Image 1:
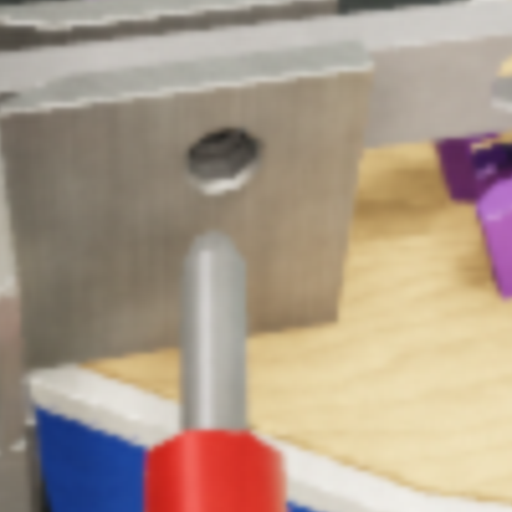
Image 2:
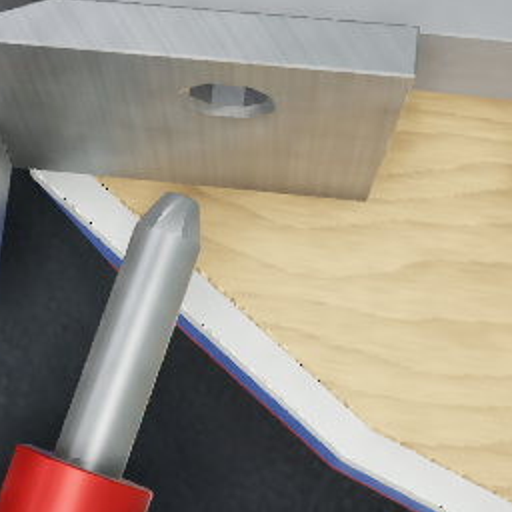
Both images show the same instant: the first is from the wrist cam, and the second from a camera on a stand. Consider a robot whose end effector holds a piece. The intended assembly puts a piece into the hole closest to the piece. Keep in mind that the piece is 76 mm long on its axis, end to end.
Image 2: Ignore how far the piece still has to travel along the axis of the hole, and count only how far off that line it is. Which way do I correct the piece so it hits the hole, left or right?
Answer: right
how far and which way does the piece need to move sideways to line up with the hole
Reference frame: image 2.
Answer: 4.0 mm right
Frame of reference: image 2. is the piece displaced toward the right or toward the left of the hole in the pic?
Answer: toward the left
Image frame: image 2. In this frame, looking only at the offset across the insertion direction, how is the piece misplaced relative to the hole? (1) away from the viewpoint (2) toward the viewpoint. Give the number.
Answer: 1
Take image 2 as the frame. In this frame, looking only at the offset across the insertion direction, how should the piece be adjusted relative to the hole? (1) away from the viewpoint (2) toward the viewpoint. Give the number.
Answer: 2
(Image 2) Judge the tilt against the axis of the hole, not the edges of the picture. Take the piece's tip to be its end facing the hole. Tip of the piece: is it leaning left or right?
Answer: Right.
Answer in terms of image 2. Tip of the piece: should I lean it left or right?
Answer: Left.
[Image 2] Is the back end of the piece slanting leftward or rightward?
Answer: It slants leftward.
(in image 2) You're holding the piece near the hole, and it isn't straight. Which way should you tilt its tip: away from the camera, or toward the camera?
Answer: away
